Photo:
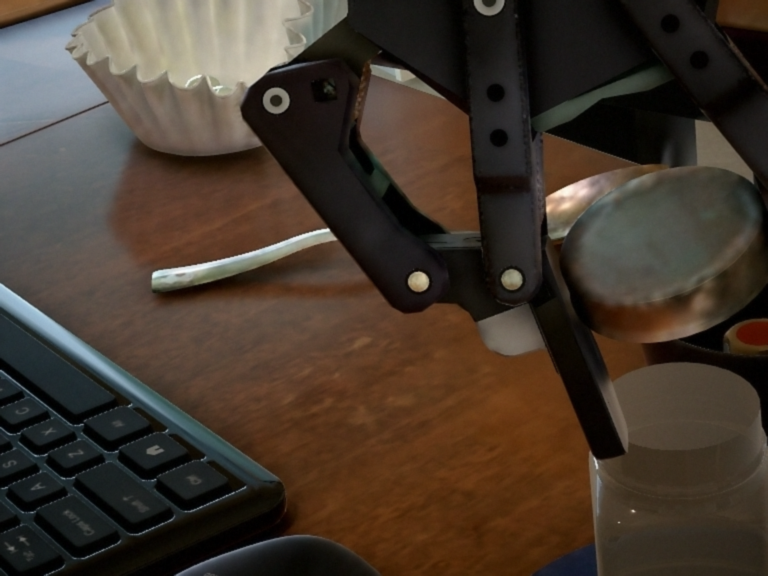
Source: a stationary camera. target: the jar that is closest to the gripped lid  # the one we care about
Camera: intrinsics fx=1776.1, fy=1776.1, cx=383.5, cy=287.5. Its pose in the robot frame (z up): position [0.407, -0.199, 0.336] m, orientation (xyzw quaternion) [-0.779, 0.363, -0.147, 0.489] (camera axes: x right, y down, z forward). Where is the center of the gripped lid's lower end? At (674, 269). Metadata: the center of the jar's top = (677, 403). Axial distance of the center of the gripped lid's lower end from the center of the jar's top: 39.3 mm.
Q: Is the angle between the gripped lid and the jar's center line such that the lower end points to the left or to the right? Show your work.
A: Lower end at (674, 269)
10 mm back along its center line: (660, 233)
If it were straight, that would be at (672, 227)
The difference has a component of 11.7 px to the left
At about 4.88 px/mm, that's 11.7 / 4.88 = 2.4 mm
Its tail end leans asin(2.4 / 10) = 14° that way, so its lower end points to the right
So: right
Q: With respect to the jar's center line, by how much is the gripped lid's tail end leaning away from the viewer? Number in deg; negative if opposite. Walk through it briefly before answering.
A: If it were straight, the gripped lid would be seen about 61° from end-on
It's seen about 52° from end-on
Its tail end leans 61 - 52 = 9° toward the viewer, so its lower end points away from the viewer
So: -9
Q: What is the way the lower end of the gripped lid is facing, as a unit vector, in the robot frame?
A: [0.28, -0.09, -0.96]
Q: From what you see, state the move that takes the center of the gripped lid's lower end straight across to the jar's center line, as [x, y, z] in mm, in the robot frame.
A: [6.4, 6.0, 0.0]
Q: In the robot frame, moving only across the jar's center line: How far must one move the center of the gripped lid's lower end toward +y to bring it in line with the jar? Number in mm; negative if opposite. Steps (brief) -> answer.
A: Move to the right ≈ -0.8 mm, along [0.61, -0.79, 0.00]
Move away from the viewer ≈ 8.7 mm, along [0.79, 0.61, 0.00]
y: -0.8 × -0.79 + 8.7 × 0.61 = 5.9 mm
So: 5.9
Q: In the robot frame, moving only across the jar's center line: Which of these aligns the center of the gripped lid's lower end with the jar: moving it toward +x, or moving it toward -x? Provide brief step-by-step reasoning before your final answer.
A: Move to the right ≈ -0.8 mm, along [0.61, -0.79, 0.00]
Move away from the viewer ≈ 8.7 mm, along [0.79, 0.61, 0.00]
x: -0.8 × 0.61 + 8.7 × 0.79 = 6.4 mm
So: +x
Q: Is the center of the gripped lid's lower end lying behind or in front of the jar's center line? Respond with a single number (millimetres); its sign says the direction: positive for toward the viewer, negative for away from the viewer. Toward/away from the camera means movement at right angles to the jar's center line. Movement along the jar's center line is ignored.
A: 8.7
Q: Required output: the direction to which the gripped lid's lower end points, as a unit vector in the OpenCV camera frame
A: [0.38, 0.74, 0.56]
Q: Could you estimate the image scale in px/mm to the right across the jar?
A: 4.5
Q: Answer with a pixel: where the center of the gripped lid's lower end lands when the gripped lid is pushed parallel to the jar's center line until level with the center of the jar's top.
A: (682, 425)
